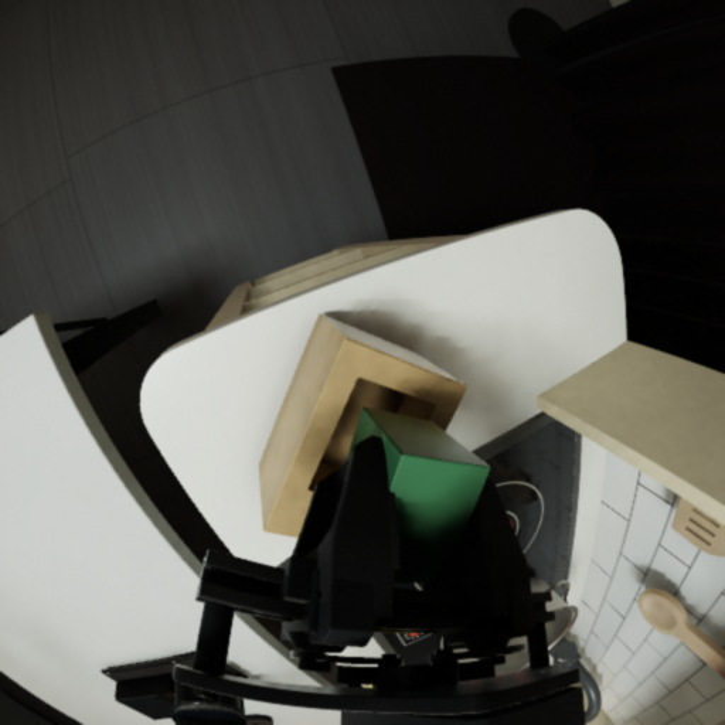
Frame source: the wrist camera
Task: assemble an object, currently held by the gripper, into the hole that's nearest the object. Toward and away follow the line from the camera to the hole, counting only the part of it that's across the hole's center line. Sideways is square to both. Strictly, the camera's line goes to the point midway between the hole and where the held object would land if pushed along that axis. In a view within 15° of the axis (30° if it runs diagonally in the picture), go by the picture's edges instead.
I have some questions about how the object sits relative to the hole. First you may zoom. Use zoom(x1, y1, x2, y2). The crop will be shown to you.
zoom(220, 330, 520, 630)
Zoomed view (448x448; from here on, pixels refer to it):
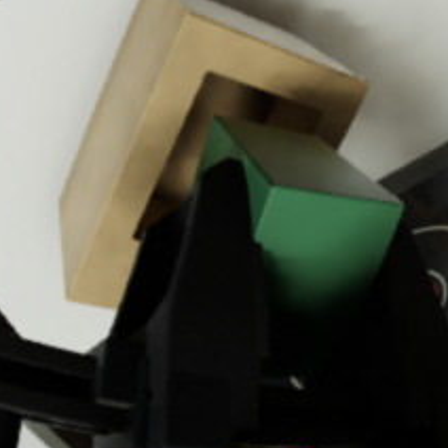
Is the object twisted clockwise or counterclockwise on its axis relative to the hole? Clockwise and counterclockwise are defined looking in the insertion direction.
counterclockwise
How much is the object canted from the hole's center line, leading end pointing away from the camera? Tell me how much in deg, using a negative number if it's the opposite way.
7
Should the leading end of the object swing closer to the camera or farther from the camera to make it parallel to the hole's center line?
closer
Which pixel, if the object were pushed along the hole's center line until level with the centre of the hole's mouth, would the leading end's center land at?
[235, 192]
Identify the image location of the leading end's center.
[242, 203]
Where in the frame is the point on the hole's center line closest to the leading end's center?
[235, 187]
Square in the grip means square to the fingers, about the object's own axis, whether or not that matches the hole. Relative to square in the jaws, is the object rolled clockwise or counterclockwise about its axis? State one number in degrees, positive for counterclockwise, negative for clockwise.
7
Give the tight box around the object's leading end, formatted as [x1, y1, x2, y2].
[166, 113, 317, 278]
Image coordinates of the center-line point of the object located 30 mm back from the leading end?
[289, 273]
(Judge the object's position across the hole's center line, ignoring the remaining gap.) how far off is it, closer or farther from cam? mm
farther, 5 mm
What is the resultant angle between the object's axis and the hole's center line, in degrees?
7°
